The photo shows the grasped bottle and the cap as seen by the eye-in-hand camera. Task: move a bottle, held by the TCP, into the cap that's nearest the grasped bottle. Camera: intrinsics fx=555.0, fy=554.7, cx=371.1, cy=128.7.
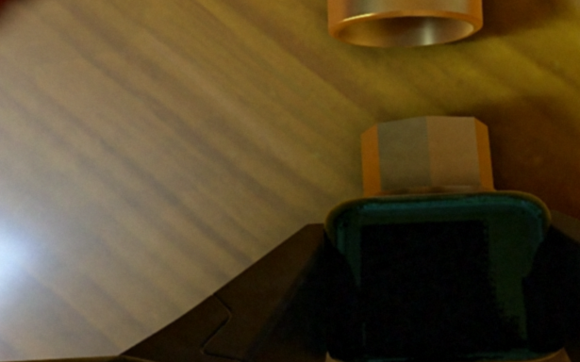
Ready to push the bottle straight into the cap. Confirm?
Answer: Not yet. Tilt the bottle's rear end 10.8 degrees away from the camera, pivoting on its leading end. Shift the bottle 3 mm left and 3 mm towards the camera. Then push it straight in.
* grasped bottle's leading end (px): (423, 128)
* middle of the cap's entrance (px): (405, 33)
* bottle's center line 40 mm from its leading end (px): (437, 338)
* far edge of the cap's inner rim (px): (406, 46)
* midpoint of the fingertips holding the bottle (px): (419, 244)
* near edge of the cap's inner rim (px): (403, 16)
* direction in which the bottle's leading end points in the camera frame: [-0.04, -0.97, 0.24]
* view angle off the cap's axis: 77.4 degrees
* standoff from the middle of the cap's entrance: 19 mm
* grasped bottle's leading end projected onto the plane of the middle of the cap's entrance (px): (420, 35)
